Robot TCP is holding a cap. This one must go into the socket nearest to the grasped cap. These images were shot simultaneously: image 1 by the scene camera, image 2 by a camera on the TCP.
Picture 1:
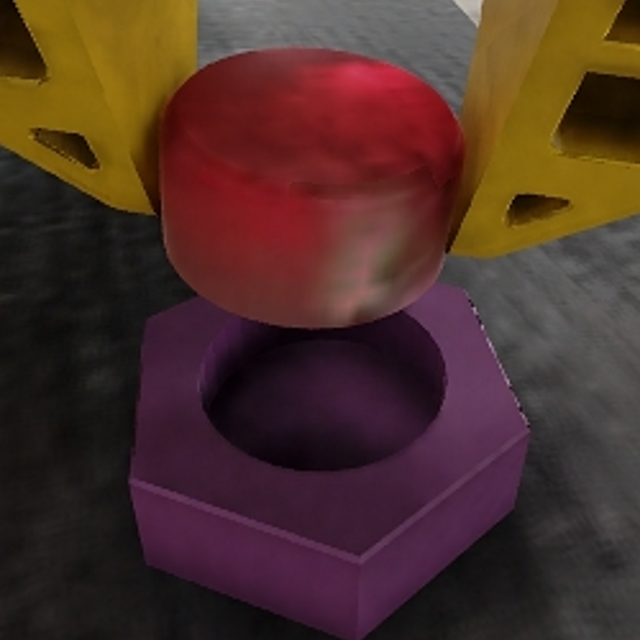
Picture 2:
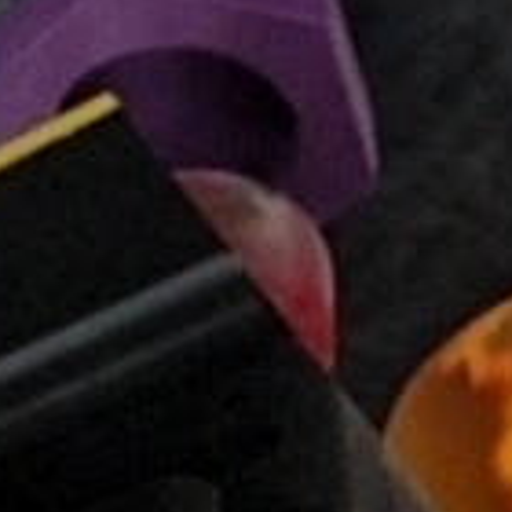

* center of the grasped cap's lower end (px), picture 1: (307, 235)
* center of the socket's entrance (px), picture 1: (324, 368)
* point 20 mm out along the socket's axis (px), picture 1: (324, 251)
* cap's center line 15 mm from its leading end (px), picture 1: (317, 123)
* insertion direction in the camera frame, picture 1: [-0.04, 0.84, 0.54]
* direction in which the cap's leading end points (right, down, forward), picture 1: [-0.13, 0.80, 0.58]
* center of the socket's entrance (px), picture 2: (175, 147)
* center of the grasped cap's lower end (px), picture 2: (199, 271)
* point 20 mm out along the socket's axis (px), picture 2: (170, 247)
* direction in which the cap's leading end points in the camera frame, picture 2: [-0.03, -0.42, 0.91]
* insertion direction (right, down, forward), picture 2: [-0.03, -0.51, 0.86]
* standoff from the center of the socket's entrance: 24.7 mm
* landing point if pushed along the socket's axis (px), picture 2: (203, 145)
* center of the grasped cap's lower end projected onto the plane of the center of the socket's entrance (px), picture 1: (309, 385)

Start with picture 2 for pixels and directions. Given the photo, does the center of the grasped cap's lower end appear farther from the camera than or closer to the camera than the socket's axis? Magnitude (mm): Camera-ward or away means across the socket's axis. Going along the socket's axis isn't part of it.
closer, 0.6 mm

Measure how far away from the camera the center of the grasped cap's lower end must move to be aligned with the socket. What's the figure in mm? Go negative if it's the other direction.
+0.6

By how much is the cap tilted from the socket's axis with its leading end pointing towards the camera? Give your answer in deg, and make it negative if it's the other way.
-6

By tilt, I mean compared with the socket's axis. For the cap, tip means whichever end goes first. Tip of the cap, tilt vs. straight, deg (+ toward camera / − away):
-6°

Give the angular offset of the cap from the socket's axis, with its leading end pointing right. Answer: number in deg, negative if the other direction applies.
+1

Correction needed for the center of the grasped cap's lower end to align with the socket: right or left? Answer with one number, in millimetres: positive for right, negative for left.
-3.7

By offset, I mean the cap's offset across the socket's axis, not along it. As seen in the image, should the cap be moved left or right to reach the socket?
Left
